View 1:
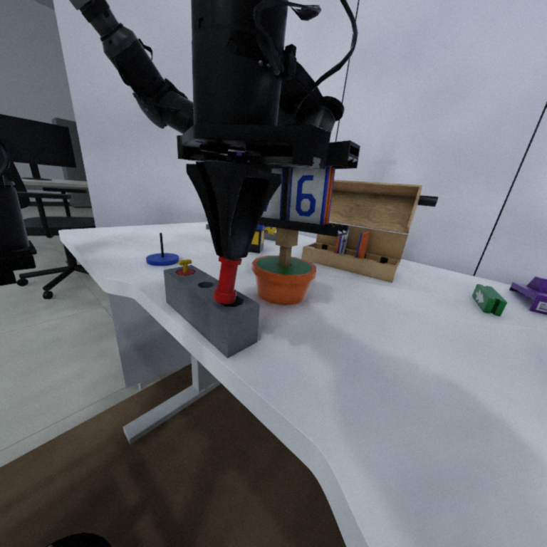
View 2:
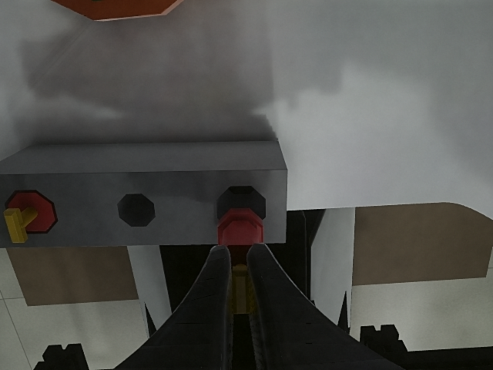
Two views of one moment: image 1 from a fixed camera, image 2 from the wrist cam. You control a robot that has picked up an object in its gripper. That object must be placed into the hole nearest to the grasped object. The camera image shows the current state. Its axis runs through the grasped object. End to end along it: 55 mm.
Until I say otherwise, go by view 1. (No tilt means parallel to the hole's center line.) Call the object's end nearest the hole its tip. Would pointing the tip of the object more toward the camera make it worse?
Yes
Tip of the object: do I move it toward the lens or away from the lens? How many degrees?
Away from the lens, 4.2°
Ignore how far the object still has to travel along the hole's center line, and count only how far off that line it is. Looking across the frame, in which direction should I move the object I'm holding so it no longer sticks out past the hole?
To the right.
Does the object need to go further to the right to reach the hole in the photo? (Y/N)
Y
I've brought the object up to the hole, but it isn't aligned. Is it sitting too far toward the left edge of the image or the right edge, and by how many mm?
The left edge, 6.6 mm
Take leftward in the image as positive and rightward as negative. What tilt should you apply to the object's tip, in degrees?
-7.1°
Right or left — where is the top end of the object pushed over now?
It is pushed over to the right.
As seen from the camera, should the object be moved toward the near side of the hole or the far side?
far
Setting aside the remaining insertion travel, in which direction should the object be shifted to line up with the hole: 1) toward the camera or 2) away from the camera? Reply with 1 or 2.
2
